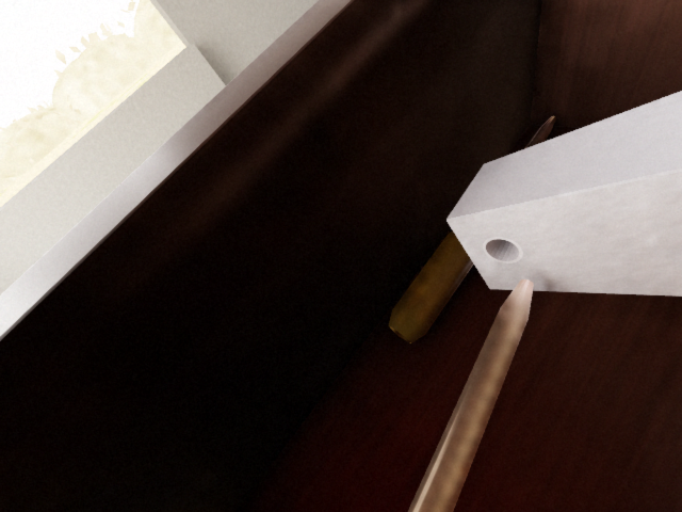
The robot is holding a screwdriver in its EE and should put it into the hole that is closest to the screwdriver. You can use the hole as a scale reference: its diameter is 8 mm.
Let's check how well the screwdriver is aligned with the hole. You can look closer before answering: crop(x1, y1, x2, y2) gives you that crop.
crop(460, 210, 630, 380)
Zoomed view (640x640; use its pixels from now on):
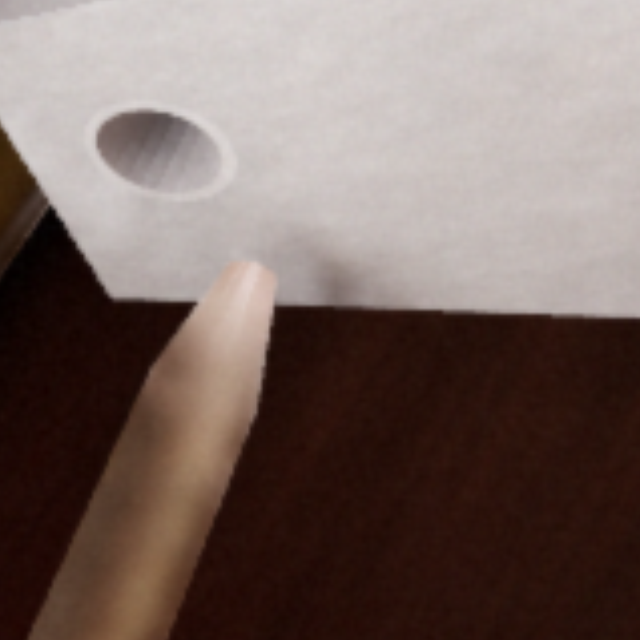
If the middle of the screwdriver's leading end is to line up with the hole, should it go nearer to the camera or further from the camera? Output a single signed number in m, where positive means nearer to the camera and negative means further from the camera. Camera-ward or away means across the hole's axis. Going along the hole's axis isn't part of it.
+0.004
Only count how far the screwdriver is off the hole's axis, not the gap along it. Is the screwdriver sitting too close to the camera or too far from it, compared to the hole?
Too far
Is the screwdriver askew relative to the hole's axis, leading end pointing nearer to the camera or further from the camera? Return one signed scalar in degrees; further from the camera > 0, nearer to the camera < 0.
-1
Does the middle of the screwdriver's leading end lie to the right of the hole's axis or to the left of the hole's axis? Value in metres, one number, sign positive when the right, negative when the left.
+0.008
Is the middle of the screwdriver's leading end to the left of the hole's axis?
No
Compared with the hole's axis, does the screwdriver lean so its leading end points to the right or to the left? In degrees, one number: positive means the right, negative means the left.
0
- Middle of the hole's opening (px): [157, 152]
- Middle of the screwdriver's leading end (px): [250, 275]
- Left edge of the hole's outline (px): [96, 133]
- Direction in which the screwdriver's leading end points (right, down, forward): [0.59, -0.69, 0.41]
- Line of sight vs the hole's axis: 47 degrees
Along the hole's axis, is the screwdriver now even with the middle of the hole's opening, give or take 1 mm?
No
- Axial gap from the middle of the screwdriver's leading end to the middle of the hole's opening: 0.005 m
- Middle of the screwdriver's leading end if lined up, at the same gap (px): [134, 197]
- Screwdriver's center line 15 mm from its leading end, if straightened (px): [176, 454]
